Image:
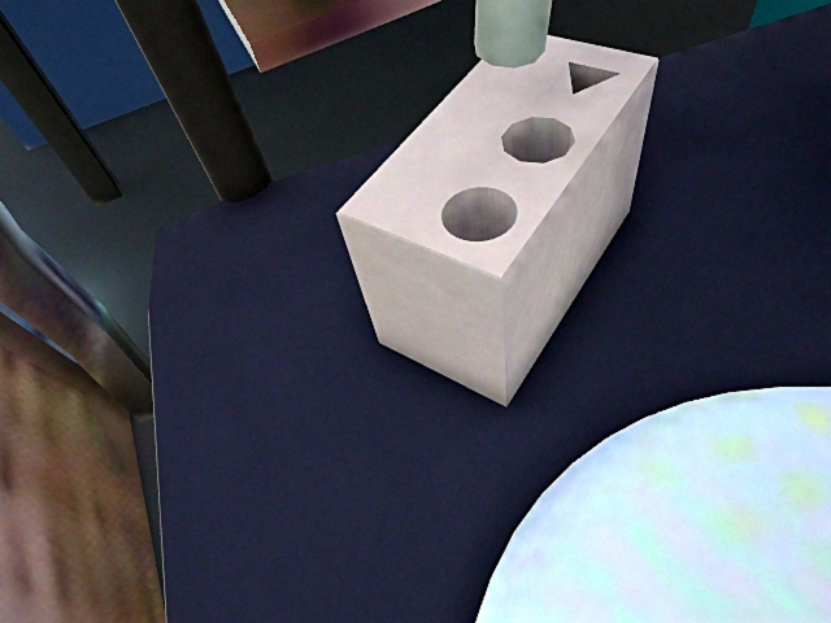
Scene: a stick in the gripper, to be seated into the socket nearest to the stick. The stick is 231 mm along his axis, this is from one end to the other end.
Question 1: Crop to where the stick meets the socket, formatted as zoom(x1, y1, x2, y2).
zoom(370, 0, 620, 250)
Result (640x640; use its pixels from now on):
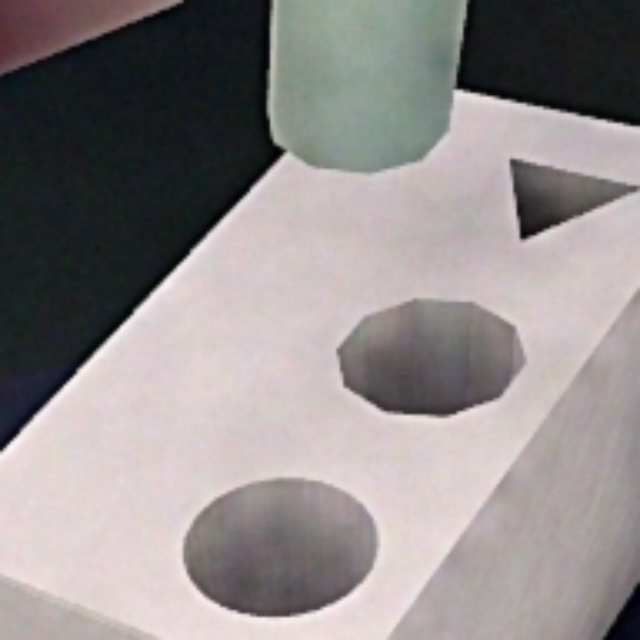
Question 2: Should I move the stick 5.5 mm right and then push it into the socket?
Not yet. Swing the stick's top 6° left, pivoting on its bottom. Then make that move, and slide it straight in.
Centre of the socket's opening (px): (430,355)
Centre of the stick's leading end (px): (357,119)
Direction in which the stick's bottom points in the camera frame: [0.04, 0.56, 0.83]
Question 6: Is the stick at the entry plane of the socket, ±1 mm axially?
No
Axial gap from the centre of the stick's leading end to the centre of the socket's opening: 21.4 mm
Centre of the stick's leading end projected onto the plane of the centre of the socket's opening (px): (361,362)
